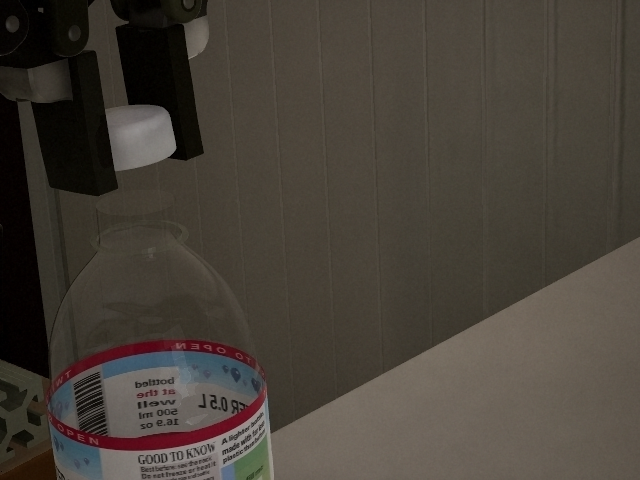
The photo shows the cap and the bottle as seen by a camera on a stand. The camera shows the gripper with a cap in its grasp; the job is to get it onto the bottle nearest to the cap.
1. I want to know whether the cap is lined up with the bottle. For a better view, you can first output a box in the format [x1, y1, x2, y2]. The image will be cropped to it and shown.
[30, 90, 220, 280]
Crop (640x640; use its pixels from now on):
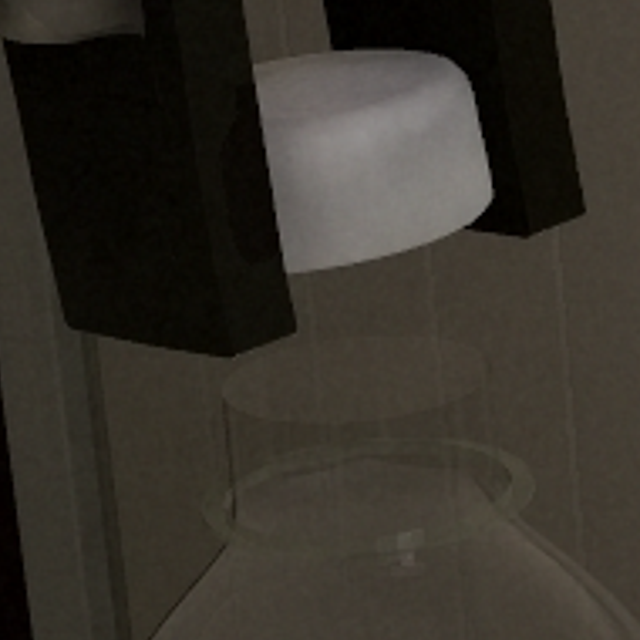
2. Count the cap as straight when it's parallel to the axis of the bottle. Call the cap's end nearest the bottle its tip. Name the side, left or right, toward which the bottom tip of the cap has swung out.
right
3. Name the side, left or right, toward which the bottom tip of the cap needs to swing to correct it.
left
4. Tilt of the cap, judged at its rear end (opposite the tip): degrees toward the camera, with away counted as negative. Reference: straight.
-2°
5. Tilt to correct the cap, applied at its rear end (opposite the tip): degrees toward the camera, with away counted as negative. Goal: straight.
2°
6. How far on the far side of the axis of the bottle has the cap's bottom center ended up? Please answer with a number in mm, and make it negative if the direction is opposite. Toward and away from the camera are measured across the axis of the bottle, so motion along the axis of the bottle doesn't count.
1.3
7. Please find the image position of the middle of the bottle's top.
[356, 378]
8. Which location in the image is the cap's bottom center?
[322, 225]
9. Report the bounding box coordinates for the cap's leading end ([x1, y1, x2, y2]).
[151, 176, 492, 278]
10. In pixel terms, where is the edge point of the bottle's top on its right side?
[493, 365]
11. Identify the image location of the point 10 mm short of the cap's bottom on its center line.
[301, 108]
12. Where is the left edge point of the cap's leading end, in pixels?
[150, 254]
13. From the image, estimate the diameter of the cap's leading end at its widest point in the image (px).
347 px
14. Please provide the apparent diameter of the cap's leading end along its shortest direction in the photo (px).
85 px
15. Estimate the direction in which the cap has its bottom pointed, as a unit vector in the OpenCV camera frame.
[0.13, 0.94, 0.32]
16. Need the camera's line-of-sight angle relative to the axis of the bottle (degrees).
72°
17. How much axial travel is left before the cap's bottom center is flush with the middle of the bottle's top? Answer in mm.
13.0 mm
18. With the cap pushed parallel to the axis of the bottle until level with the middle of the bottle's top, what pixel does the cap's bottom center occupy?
[337, 375]
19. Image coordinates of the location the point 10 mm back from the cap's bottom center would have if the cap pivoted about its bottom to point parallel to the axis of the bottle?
[311, 108]
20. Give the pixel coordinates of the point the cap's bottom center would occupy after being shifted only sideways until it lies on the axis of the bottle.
[342, 228]
